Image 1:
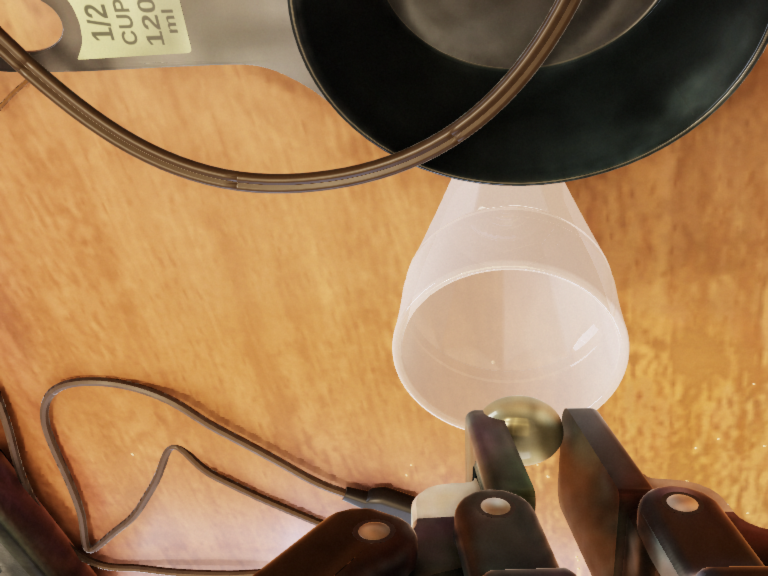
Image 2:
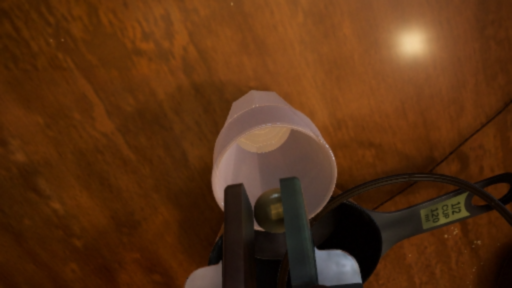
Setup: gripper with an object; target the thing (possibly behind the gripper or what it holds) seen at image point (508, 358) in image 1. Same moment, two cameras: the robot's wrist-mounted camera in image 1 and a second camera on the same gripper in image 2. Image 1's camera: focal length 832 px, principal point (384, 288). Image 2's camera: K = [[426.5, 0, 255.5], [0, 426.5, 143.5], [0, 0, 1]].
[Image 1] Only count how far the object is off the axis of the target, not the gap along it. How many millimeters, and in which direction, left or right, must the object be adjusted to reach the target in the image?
1.9 mm, left
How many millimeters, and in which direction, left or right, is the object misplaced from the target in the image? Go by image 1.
1.9 mm, right
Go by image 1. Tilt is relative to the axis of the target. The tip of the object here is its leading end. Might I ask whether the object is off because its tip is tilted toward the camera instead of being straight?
Yes
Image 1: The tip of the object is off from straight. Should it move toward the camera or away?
away
